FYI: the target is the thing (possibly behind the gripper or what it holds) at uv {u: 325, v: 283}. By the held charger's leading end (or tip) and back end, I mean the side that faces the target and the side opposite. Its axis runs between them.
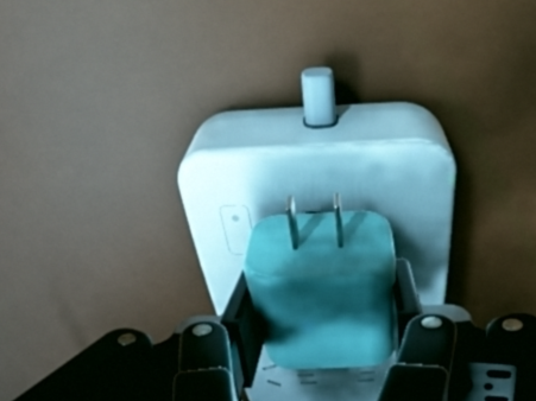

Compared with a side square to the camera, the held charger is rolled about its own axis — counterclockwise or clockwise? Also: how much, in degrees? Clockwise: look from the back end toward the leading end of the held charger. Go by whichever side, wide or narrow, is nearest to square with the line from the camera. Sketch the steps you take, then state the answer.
Across its leading end, its midline runs from (273, 263) to (378, 258)
Square to the camera, that would run from (273, 259) to (377, 262)
So it's rolled about 6° counterclockwise
=> Counterclockwise, 6°

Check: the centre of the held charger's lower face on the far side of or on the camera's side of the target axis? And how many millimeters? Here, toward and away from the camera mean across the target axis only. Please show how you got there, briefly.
Leading end at (325, 261), target at (325, 283)
Gap along the axis ≈ 3.1 mm
Pushed straight on, it lands at (325, 255)
Its miss has a component of 28.6 px towards the camera
Scale that way ≈ 2.07 px/mm
Offset = 28.6 / 2.07 = 13.8 mm
=> Camera's side, 13.8 mm

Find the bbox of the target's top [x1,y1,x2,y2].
[169, 140, 458, 373]

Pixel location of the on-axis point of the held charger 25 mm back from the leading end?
(324, 318)

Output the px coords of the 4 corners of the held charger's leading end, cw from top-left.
(263, 213), (376, 207), (379, 301), (282, 305)

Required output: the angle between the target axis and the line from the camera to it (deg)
45°

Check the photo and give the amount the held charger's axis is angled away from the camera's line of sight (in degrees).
43°

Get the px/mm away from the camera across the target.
2.0

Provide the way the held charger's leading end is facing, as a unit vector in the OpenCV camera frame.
[-0.05, -0.47, 0.88]

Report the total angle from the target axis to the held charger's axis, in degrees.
1°
